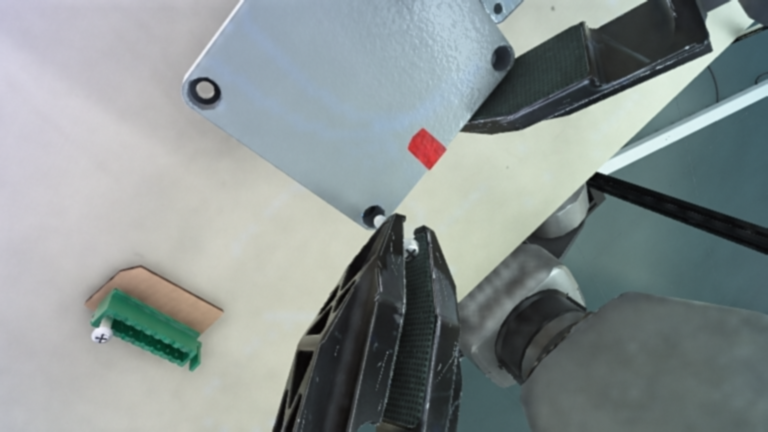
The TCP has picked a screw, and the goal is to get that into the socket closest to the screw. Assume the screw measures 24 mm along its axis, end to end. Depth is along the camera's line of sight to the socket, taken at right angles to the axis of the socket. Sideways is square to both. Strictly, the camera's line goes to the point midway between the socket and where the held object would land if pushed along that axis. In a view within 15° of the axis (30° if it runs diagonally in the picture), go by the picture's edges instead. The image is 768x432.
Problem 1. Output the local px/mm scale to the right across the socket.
2.9

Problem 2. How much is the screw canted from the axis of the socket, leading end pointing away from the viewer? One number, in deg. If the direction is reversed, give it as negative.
0

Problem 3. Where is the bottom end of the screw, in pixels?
(378, 220)

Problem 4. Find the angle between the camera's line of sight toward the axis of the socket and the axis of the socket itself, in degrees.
31

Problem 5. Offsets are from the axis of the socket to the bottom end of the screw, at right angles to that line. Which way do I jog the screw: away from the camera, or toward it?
away

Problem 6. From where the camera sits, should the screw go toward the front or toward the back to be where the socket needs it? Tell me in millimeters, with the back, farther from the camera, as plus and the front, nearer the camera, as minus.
+1.7 mm

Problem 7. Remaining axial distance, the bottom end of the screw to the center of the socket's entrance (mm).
6.5 mm

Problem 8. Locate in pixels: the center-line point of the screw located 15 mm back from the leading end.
(397, 240)

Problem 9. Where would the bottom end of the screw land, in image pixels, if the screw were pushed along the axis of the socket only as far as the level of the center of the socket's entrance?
(371, 212)

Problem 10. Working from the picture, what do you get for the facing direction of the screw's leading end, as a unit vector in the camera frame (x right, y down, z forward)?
[-0.38, -0.38, 0.84]

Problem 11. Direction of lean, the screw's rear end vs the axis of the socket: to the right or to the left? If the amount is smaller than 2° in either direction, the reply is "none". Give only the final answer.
none
